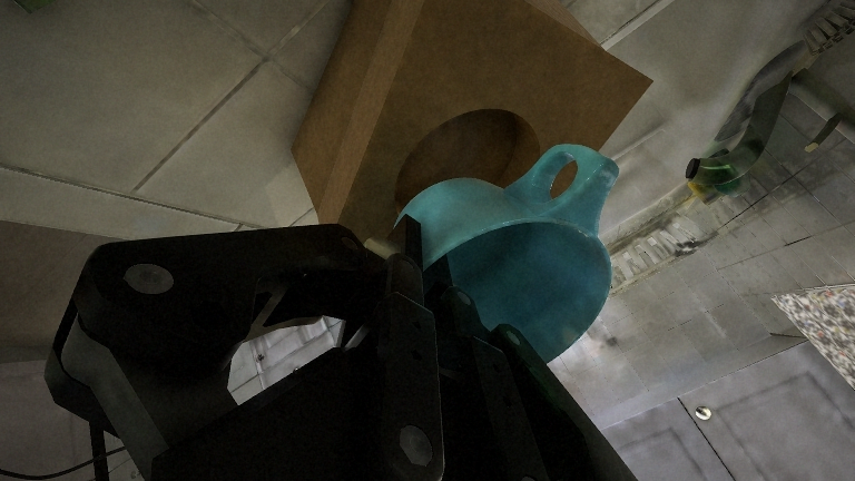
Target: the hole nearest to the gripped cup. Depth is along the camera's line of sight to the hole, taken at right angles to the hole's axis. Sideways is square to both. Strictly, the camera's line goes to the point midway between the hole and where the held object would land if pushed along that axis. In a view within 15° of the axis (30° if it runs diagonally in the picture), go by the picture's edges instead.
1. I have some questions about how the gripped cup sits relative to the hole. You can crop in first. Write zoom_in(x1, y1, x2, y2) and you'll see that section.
zoom_in(230, 0, 650, 420)
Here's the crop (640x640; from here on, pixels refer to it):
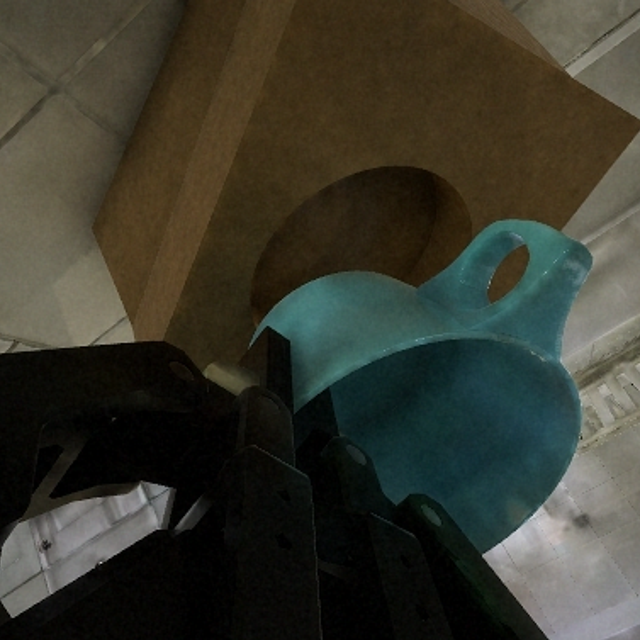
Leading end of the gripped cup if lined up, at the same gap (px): (376, 296)
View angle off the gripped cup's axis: 40.3°
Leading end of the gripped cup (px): (339, 354)
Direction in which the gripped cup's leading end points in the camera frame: [-0.25, -0.59, 0.77]
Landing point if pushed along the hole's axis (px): (330, 337)
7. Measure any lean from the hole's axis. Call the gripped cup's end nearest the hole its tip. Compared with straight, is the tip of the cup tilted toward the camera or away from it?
The tip is tilted 9.1° away from the camera.
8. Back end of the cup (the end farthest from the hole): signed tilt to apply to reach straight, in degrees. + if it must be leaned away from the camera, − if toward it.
9.1°
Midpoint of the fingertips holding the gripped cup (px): (272, 370)
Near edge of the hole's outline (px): (317, 191)
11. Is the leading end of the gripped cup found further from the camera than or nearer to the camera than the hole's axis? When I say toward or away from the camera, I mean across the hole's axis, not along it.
Further
